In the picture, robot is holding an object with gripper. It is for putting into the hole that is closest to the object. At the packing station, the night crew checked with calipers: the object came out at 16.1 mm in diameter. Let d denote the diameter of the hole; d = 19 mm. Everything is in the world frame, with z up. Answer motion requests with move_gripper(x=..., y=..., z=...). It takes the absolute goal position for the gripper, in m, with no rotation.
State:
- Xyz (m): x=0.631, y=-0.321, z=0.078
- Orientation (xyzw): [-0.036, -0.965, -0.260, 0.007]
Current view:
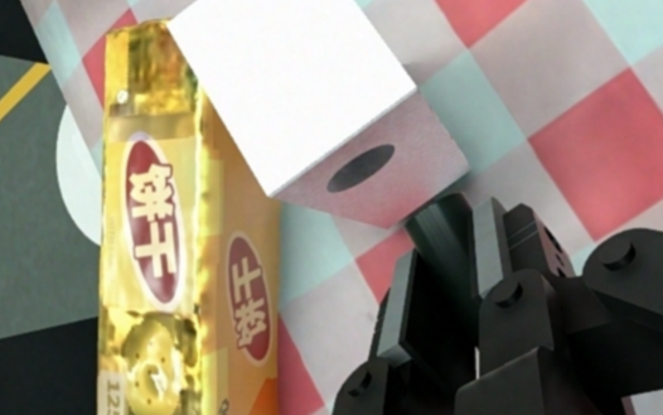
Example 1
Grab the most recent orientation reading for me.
[-0.036, -0.965, -0.260, 0.007]
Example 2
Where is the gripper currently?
x=0.631, y=-0.321, z=0.078
